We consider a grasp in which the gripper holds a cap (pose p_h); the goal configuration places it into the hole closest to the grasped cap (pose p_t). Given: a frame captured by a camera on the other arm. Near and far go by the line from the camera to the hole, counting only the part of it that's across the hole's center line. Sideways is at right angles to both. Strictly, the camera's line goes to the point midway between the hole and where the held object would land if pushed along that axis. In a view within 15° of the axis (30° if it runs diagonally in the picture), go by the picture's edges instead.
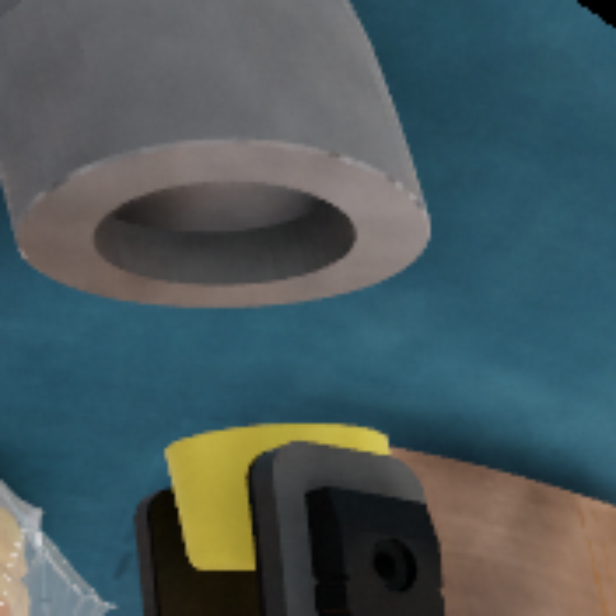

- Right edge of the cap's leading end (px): (386, 439)
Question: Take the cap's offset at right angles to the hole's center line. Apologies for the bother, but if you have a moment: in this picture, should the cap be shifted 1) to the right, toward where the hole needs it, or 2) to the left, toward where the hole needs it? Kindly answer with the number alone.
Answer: 2
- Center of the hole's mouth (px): (225, 238)
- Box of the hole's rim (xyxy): [92, 181, 356, 285]
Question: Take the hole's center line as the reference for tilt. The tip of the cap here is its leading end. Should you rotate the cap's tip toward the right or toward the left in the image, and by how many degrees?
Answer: Toward the right, 3°
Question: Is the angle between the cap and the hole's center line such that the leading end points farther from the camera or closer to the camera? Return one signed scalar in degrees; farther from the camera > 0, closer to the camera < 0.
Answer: -6
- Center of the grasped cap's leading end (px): (275, 442)
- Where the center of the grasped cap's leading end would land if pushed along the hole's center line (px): (234, 240)
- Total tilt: 6°
